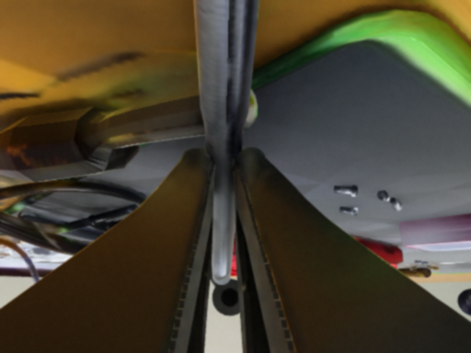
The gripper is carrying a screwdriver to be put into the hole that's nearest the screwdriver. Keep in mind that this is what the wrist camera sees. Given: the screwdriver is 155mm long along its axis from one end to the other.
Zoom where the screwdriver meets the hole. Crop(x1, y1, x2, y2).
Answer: crop(160, 210, 260, 310)
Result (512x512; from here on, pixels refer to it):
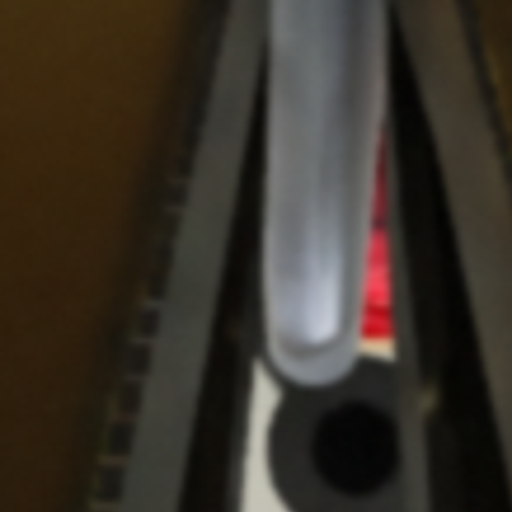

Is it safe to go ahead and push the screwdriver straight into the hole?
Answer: Not yet. Swing the screwdriver's rear end 13° down in the image, pivoting on its leading end. Move the screwdriver 4 mm right and 8 mm down in the image. Then guide it straight in.
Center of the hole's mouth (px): [357, 447]
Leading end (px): [314, 339]
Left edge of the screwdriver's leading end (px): [267, 339]
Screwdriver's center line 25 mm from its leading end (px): [315, 234]
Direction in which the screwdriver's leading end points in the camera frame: [-0.03, 0.48, 0.87]
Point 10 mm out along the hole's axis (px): [362, 447]
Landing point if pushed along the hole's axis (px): [310, 352]
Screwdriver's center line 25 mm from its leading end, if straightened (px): [320, 318]
